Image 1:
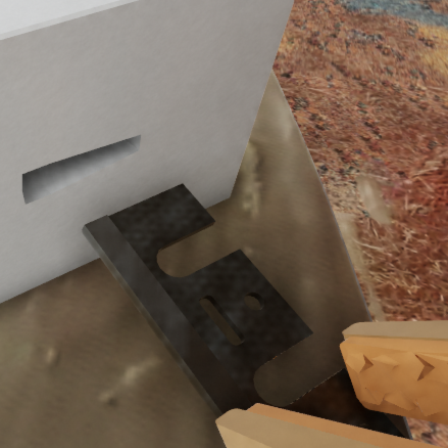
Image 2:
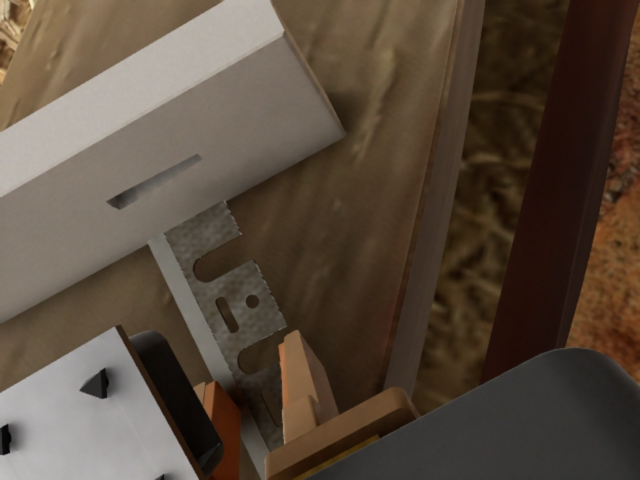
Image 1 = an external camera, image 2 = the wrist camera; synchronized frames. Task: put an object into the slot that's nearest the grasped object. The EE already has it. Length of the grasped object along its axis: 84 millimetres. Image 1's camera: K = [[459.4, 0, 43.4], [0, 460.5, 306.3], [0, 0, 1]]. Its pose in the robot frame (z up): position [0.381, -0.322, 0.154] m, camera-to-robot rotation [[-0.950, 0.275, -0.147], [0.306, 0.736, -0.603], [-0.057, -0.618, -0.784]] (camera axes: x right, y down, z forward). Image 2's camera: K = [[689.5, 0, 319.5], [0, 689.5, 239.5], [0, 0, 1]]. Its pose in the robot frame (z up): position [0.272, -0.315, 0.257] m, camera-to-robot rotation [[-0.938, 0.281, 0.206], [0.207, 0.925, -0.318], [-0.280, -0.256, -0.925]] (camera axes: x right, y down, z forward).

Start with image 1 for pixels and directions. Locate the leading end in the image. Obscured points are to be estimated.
(133, 206)

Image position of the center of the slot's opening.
(83, 166)

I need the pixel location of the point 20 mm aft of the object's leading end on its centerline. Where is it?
(194, 283)

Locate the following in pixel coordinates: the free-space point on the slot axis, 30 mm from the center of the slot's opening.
(175, 251)

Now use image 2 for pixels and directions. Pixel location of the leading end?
(185, 221)

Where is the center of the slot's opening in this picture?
(156, 181)

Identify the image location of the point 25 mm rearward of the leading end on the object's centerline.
(225, 302)

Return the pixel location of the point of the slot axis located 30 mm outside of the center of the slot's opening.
(190, 274)

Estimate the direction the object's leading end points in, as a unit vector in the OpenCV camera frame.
[-0.46, -0.88, 0.13]

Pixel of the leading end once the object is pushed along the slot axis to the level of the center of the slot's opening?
(169, 179)

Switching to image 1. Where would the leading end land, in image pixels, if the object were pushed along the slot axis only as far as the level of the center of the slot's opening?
(95, 172)

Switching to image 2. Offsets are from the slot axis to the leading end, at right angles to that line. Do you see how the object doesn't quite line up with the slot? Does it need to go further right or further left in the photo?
It needs to go further left.

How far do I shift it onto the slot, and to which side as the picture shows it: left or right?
3.8 mm to the left

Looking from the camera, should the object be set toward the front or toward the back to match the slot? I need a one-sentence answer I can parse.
It should be set toward the front.

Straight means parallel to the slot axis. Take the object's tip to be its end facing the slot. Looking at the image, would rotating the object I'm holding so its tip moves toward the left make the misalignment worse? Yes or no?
Yes

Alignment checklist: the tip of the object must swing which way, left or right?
right

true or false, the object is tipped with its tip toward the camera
true

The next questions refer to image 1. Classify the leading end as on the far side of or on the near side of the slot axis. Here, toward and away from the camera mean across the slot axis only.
far side

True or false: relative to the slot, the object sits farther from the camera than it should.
True

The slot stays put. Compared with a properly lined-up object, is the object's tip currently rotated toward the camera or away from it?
The tip is rotated 11° toward the camera.

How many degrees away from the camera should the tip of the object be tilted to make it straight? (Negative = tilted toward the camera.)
11°
